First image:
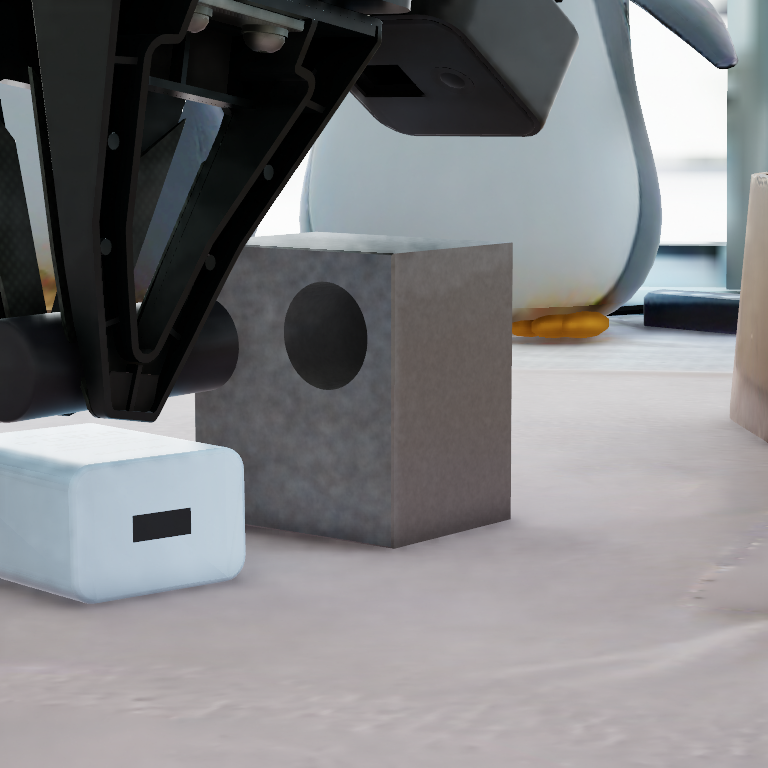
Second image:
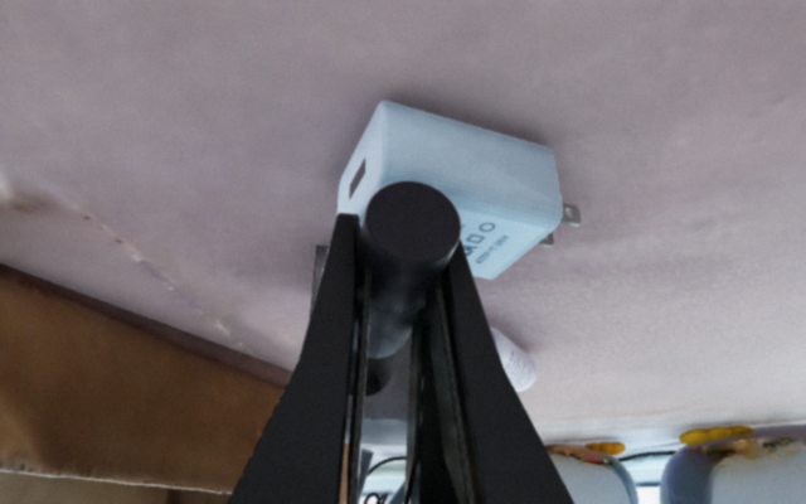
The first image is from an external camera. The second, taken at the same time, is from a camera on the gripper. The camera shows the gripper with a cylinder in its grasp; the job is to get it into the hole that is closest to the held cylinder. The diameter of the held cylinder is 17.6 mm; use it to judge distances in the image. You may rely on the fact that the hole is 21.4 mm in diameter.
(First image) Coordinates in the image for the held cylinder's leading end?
(206,342)
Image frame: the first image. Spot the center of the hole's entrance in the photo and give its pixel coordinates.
(325,335)
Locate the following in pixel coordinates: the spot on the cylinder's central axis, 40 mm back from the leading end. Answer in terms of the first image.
(46,365)
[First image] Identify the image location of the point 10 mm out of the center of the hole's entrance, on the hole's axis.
(291,340)
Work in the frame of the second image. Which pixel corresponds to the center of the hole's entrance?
(360,362)
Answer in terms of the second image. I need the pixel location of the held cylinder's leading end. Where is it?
(374,326)
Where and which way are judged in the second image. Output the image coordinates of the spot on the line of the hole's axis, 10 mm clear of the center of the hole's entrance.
(364,351)
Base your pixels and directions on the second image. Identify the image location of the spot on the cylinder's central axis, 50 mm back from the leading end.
(413,221)
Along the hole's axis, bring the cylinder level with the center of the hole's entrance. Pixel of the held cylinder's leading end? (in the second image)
(359,367)
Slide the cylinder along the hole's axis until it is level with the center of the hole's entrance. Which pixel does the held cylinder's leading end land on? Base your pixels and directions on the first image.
(326,327)
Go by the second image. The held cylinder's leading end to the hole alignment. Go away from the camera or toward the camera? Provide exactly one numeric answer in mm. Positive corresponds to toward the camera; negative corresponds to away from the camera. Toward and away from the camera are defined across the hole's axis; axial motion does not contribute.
-1.7
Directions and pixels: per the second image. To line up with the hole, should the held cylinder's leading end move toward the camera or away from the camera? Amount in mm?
away, 1.7 mm
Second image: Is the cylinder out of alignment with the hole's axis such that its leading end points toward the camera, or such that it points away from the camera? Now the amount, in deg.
toward, 1 deg
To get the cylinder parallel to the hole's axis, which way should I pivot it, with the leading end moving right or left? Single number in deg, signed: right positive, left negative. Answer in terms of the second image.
0
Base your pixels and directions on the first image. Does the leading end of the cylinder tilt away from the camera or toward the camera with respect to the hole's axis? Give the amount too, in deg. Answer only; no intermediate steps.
toward, 1 deg
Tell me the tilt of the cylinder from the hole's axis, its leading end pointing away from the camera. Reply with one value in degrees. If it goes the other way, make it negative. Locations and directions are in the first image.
-1
